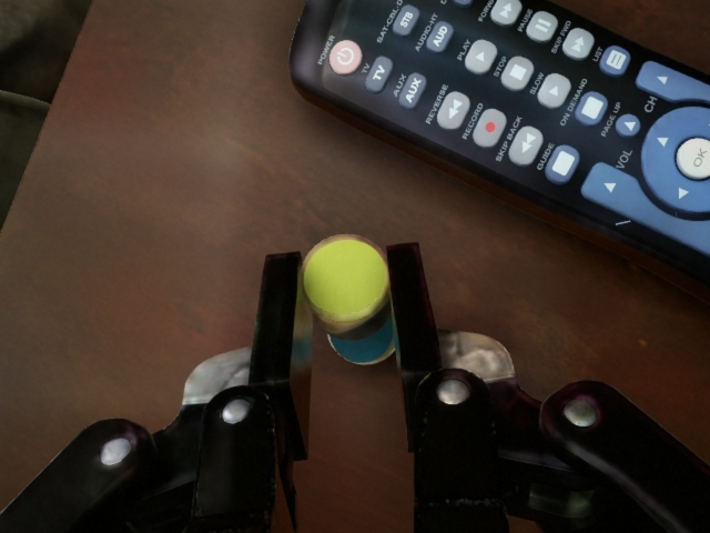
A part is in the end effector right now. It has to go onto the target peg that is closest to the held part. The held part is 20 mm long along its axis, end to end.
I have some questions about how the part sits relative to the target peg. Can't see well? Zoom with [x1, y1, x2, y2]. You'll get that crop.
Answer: [230, 220, 420, 410]
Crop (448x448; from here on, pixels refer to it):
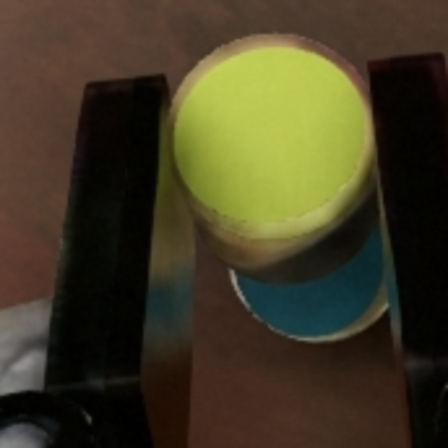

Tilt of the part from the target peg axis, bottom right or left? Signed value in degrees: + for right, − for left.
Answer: 1

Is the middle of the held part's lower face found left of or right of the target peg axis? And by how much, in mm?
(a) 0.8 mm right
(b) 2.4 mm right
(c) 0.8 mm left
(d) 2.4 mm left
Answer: d

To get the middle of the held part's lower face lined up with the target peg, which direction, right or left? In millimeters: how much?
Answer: right, 2.4 mm

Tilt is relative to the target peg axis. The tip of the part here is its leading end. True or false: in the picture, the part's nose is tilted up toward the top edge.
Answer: False

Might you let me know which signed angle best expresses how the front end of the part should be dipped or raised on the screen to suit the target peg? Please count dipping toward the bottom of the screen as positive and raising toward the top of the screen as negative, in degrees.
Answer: -10°

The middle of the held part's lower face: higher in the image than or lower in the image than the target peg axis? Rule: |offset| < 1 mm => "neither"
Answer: higher
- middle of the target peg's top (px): (315, 249)
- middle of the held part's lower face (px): (286, 192)
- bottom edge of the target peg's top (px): (315, 340)
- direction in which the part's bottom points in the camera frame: [0.06, 0.31, 0.95]
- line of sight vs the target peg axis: 4°

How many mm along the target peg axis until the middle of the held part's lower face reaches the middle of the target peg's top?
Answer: Hard to tell from nearly end-on: about 0 to 14 mm. A side view would help.
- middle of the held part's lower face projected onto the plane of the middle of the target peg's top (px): (291, 202)
